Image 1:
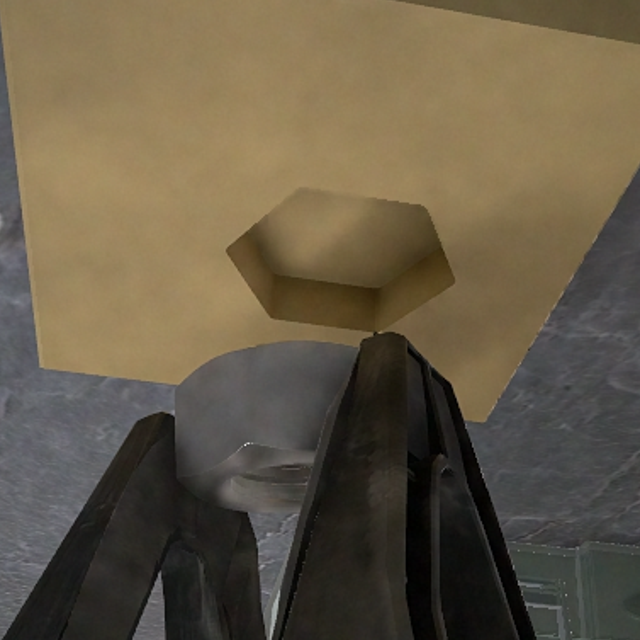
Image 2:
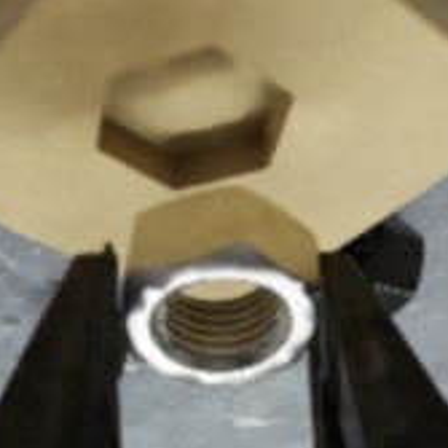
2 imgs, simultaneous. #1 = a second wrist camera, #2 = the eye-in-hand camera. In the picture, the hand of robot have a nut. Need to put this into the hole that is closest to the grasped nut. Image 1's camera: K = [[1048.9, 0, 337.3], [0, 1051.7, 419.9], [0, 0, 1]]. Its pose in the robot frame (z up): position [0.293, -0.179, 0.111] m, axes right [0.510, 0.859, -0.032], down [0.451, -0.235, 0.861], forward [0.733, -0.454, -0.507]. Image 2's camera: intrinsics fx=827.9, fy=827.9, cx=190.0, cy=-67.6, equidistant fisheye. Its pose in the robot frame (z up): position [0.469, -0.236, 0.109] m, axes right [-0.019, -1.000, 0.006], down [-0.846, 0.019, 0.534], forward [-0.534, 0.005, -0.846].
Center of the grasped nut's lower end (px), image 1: (290, 379)
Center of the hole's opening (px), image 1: (342, 266)
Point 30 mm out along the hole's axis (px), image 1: (334, 474)
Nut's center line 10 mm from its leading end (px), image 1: (295, 461)
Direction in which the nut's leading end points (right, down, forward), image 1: [-0.07, -0.94, 0.34]
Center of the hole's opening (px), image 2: (192, 124)
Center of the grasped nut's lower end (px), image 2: (217, 257)
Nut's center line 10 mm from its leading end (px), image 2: (219, 310)
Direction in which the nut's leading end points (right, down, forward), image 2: [-0.01, -0.34, 0.94]
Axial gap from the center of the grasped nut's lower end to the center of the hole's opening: 19.6 mm
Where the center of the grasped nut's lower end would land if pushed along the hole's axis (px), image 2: (213, 150)
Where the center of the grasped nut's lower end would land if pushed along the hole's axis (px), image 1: (298, 248)
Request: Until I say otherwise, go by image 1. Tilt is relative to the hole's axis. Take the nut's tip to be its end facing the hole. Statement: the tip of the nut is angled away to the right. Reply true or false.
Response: false
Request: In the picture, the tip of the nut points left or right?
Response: left
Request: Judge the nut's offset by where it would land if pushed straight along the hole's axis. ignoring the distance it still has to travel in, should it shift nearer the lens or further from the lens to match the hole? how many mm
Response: further from the lens, 3.1 mm
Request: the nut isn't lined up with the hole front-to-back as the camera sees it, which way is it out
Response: forward, toward the camera
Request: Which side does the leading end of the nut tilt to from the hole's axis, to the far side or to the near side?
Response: Near side
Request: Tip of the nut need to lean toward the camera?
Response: No
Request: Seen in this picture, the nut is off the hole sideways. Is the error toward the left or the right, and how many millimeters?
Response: Toward the left, 5.6 mm
